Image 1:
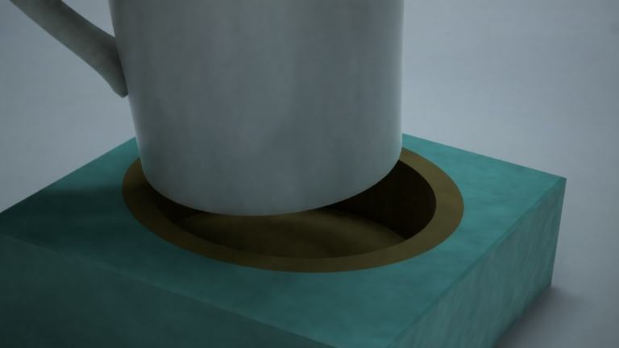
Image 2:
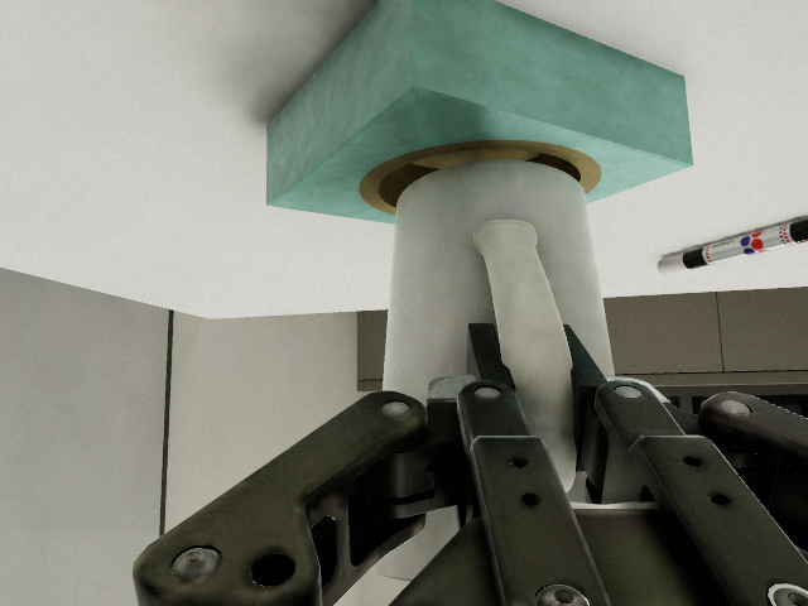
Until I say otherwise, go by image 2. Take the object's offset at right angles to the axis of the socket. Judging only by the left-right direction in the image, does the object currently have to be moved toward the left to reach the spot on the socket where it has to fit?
Yes
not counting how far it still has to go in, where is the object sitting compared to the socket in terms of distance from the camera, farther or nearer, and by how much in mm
nearer, 6 mm
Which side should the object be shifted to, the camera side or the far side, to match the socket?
The far side, 6 mm.
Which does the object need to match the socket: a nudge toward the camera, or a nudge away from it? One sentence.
It needs a nudge away from the camera.
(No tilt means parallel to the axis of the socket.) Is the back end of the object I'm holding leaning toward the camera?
Yes.
